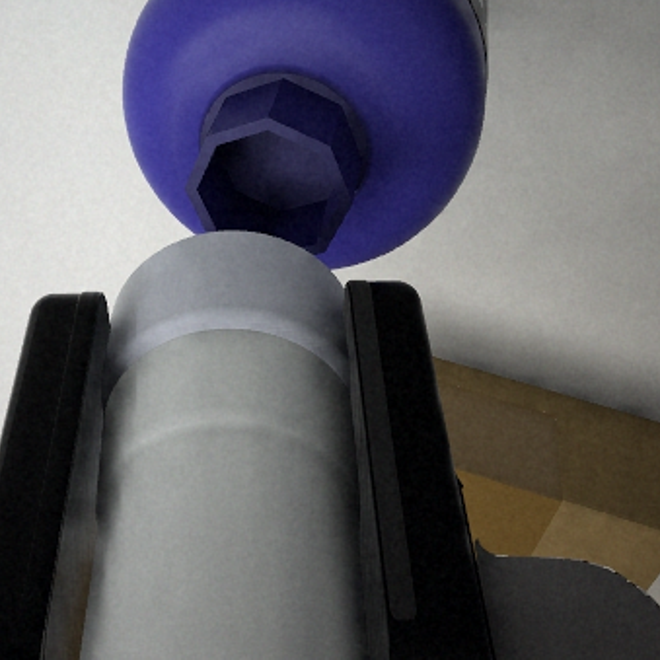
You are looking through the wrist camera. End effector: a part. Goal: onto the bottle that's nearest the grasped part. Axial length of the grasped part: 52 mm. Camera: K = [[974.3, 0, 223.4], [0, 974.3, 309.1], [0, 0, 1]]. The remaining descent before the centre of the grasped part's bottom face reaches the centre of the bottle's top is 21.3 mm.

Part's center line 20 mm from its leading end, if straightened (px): (186, 475)
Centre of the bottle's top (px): (267, 197)
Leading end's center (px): (233, 334)
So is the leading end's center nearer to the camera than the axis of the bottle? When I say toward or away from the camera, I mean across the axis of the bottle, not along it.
No
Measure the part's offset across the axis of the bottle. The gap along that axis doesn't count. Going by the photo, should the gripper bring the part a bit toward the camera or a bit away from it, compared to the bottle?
A bit toward the camera, 3.8 mm.
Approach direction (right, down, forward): [0.21, -0.59, 0.78]
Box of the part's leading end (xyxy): [111, 227, 355, 428]
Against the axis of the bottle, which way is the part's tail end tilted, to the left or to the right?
Right
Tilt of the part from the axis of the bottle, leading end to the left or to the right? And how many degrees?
9.6° left
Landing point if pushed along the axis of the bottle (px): (269, 226)
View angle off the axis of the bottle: 31.6°
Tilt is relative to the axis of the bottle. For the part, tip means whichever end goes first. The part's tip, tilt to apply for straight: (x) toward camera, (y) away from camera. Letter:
x
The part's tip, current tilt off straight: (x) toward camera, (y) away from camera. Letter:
y
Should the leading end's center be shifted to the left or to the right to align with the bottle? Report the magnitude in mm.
1.4 mm left
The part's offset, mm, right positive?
1.4 mm
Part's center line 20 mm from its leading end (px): (229, 469)
